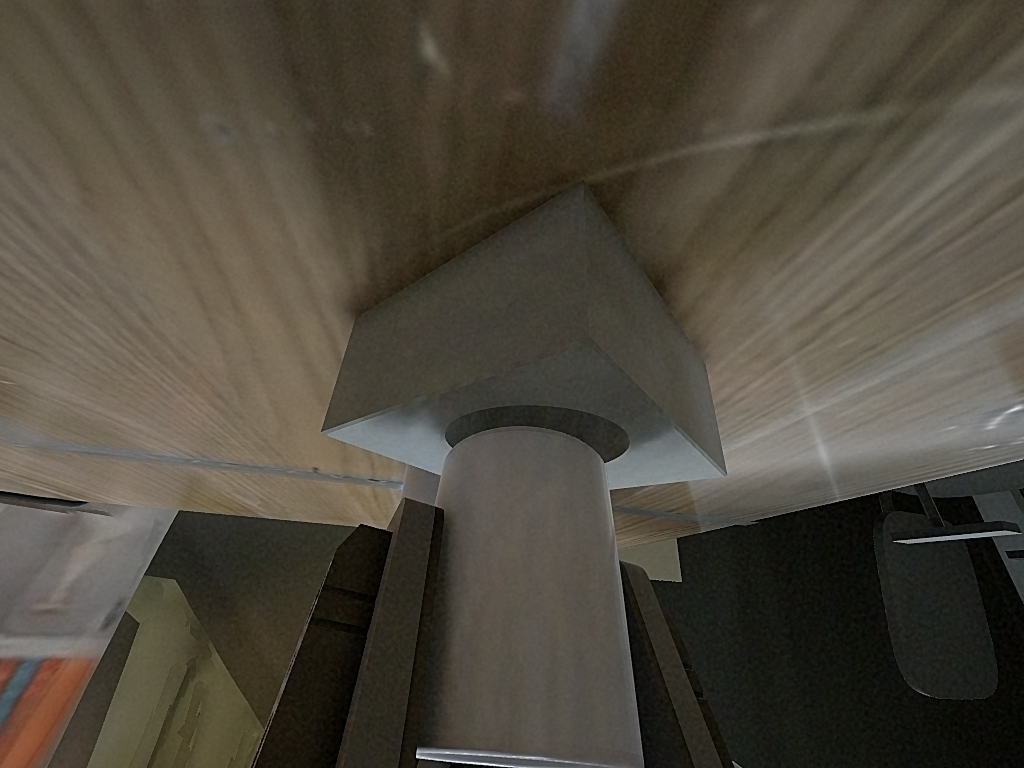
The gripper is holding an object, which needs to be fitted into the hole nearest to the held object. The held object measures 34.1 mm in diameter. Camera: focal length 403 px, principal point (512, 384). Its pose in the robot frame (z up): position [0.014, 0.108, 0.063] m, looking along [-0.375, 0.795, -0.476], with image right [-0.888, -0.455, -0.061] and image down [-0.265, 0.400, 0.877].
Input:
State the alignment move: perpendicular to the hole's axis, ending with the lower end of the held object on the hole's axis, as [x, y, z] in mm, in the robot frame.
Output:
[-2.1, -0.6, 0.0]
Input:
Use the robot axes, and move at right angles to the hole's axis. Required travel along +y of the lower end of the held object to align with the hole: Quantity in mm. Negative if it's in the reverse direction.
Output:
-0.6
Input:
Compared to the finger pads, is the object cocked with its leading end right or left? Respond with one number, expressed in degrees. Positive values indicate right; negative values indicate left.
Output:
-0.5
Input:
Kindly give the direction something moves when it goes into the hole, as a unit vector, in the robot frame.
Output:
[0.00, 0.00, -1.00]
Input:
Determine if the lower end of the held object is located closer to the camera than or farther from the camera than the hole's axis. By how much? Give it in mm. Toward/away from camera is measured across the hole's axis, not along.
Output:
closer, 0.5 mm
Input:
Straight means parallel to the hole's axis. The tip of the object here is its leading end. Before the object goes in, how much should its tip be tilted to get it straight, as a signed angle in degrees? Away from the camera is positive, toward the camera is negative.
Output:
-16.4°
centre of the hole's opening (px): (535, 444)
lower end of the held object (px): (524, 476)
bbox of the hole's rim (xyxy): [444, 405, 629, 471]
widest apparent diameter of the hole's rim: 185 px
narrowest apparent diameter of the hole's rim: 65 px
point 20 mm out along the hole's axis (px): (532, 542)
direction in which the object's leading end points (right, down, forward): [0.06, -0.71, 0.70]
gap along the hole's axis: 7.2 mm
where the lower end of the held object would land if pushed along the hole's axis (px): (525, 443)
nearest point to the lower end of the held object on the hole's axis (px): (534, 477)
